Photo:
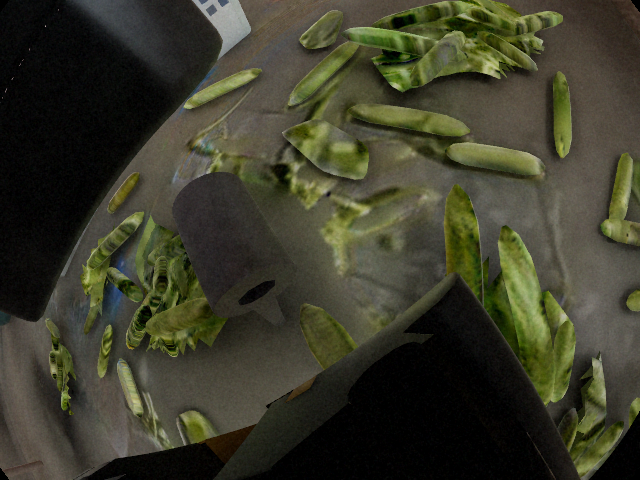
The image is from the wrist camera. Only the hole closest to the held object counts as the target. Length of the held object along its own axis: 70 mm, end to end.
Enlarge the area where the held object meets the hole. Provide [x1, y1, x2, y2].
[190, 250, 360, 420]
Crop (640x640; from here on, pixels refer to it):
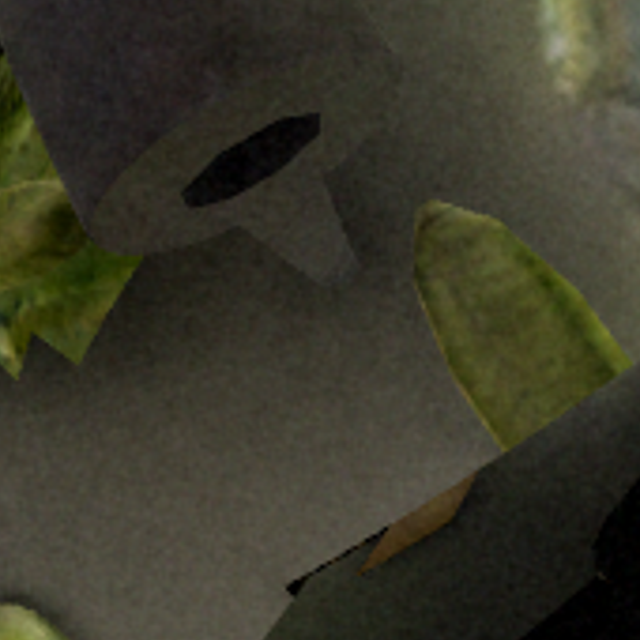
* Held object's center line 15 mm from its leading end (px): (520, 345)
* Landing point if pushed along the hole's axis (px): (367, 119)
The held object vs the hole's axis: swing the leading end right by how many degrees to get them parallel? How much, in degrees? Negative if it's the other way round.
+1.2
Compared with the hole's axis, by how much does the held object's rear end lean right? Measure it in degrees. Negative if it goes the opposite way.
+1.2
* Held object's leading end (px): (423, 205)
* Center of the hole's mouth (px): (252, 162)
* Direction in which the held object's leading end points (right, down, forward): [-0.57, -0.75, 0.34]
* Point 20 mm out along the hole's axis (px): (375, 365)
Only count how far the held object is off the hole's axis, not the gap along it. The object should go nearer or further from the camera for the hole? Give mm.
Nearer, 6.3 mm.
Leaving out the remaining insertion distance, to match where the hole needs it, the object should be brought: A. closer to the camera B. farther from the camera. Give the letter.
A
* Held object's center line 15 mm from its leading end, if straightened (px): (517, 346)
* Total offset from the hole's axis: 0.0124 m
